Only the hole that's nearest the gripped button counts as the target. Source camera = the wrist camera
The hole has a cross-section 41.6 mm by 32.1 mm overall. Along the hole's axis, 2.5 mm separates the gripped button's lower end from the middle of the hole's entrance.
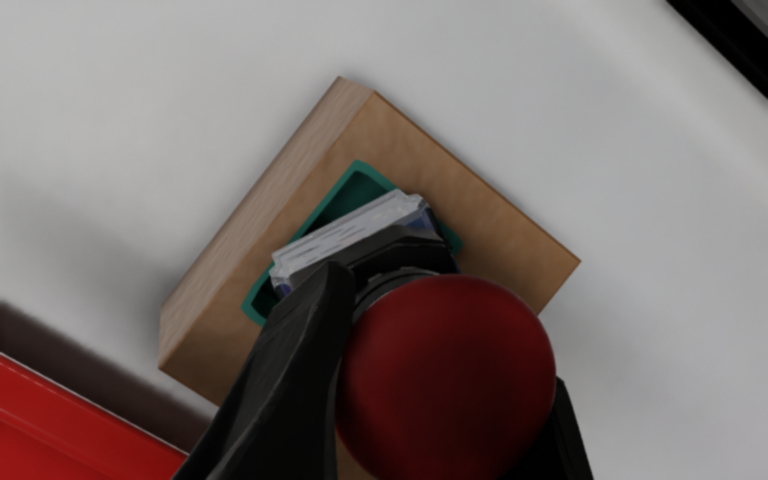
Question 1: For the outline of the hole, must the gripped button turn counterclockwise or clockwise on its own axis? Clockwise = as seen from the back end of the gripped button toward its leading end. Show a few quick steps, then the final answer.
Across its leading end, its midline runs from (297, 304) to (422, 238)
Matched to the hole, that would run from (317, 326) to (403, 216)
So it's rolled about 25° clockwise
Final answer: counterclockwise
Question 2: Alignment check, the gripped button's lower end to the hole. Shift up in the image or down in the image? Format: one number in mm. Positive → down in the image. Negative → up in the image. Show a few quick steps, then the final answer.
Leading end at (360, 271), hole at (353, 274)
Gap along the axis ≈ 2.5 mm
Pushed straight in, it lands at (358, 268)
Its miss has a component of 5.8 px up in the image
Scale that way ≈ 4.03 px/mm
Offset = 5.8 / 4.03 = 1.4 mm
Final answer: 1.4
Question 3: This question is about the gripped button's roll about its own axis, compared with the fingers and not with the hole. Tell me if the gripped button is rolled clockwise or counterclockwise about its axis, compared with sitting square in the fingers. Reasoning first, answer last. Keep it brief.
Across its leading end, its midline runs from (297, 304) to (422, 238)
Square in the fingers, that would run from (323, 330) to (397, 211)
So it's rolled about 32° clockwise
Final answer: clockwise
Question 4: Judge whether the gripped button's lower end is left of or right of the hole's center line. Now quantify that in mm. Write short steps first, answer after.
Leading end at (360, 271), hole at (353, 274)
Gap along the axis ≈ 2.5 mm
Pushed straight in, it lands at (358, 268)
Its miss has a component of 5.1 px right
Scale that way ≈ 4.13 px/mm
Offset = 5.1 / 4.13 = 1.2 mm
Final answer: right, 1.2 mm
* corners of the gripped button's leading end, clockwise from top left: (270, 253), (397, 187), (445, 288), (324, 353)
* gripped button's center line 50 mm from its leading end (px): (413, 346)
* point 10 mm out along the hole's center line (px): (361, 286)
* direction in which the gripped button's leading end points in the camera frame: [-0.22, -0.24, 0.95]
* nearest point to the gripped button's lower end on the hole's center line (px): (355, 277)
